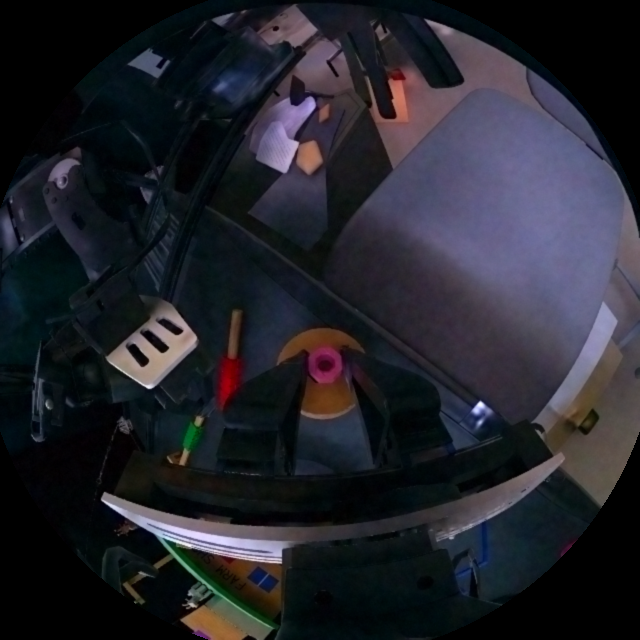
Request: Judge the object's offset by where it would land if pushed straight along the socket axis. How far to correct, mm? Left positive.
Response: 1.8 mm
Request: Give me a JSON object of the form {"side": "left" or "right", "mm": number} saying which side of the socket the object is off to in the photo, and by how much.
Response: {"side": "right", "mm": 1.8}
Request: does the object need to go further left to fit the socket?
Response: yes
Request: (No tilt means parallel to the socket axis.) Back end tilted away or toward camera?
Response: toward
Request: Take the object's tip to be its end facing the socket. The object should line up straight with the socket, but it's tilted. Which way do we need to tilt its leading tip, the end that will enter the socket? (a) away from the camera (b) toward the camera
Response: b
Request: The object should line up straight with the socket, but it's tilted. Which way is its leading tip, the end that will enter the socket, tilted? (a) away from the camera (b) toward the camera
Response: a
